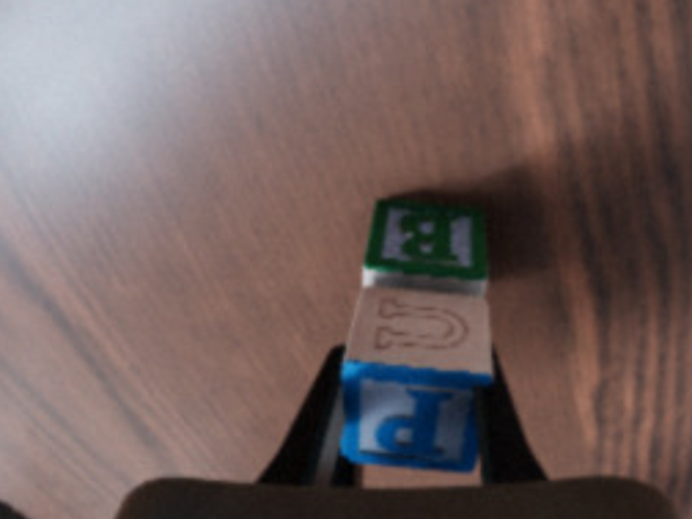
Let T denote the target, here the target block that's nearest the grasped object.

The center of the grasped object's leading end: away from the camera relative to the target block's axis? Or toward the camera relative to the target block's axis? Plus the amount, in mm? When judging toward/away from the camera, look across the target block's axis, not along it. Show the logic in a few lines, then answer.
Leading end at (419, 340), target block at (420, 317)
Gap along the axis ≈ 5.1 mm
Pushed straight on, it lands at (420, 325)
Its miss has a component of 8.3 px away from the camera
Scale that way ≈ 2.73 px/mm
Offset = 8.3 / 2.73 = 3.0 mm
=> away, 3.0 mm
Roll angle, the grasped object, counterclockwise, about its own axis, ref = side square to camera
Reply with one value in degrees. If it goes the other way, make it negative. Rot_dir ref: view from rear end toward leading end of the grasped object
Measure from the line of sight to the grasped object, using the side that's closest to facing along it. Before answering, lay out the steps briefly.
Across its leading end, its midline runs from (359, 333) to (479, 345)
Square to the camera, that would run from (358, 334) to (479, 344)
So it's rolled about 1° clockwise
=> -1
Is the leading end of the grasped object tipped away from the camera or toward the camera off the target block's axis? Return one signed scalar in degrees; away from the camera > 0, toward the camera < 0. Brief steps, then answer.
If it were straight, the grasped object would be seen about 47° from end-on
It's seen about 37° from end-on
Its rear end leans 47 - 37 = 10° toward the camera, so its leading end points away from the camera
=> +10
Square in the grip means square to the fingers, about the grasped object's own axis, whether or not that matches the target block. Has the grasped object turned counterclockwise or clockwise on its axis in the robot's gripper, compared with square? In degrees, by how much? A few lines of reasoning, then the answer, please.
Across its leading end, its midline runs from (359, 333) to (479, 345)
Square in the fingers, that would run from (359, 342) to (480, 336)
So it's rolled about 11° clockwise
=> clockwise, 11°
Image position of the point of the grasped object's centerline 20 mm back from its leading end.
(415, 392)
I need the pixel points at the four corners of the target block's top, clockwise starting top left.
(362, 265), (488, 278), (471, 361), (360, 351)
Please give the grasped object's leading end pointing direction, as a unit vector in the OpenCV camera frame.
[0.01, -0.33, 0.94]
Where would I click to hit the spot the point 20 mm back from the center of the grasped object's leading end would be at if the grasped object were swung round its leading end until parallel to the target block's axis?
(415, 402)
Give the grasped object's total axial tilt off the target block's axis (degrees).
10°
